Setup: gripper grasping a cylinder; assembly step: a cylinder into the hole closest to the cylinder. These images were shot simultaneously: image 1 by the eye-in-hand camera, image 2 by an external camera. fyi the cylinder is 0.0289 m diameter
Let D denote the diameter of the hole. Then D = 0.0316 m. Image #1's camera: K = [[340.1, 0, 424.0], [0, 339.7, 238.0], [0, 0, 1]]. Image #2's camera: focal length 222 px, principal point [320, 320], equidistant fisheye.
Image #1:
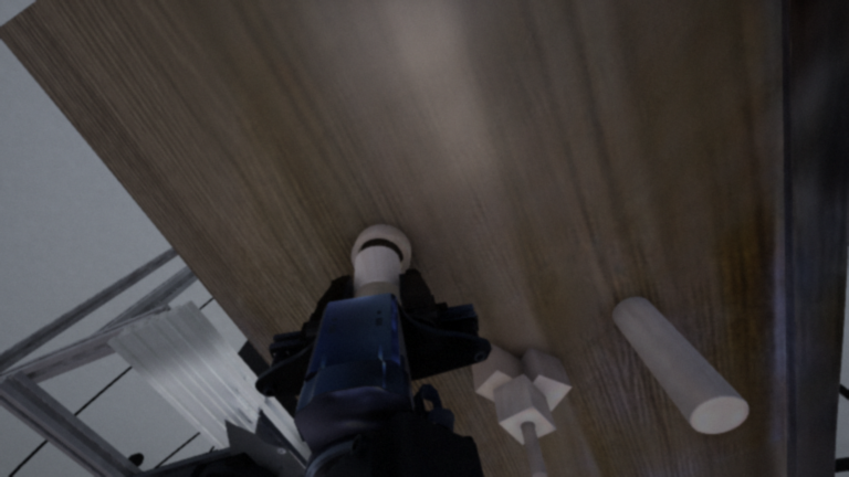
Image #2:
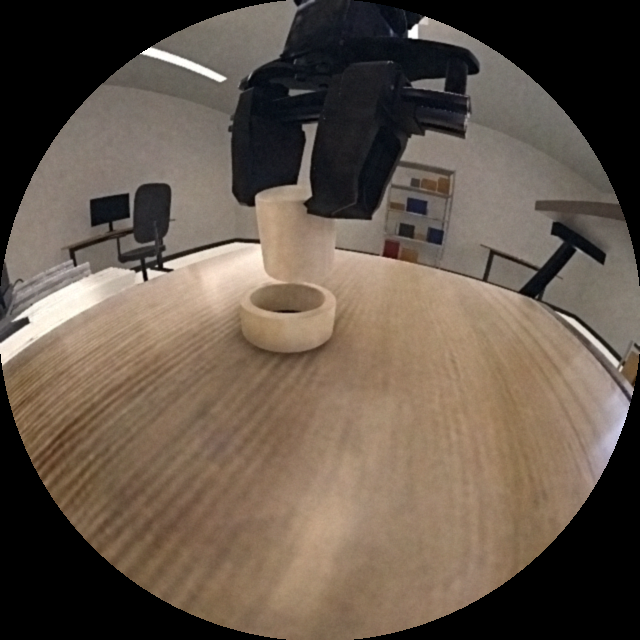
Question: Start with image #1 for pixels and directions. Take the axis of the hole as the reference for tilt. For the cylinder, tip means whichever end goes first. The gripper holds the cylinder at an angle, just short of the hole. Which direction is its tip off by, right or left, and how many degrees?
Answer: Left, 13.4 degrees
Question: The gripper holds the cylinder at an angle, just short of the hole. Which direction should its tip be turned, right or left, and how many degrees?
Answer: Right, 13.4 degrees
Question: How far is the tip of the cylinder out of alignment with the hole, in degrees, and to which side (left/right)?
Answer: 13.4 degrees, left
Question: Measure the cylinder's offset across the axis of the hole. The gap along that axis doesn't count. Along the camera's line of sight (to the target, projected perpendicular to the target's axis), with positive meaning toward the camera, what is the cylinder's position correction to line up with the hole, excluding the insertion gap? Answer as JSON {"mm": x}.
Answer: {"mm": -5}
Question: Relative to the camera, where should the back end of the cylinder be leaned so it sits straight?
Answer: Toward the camera
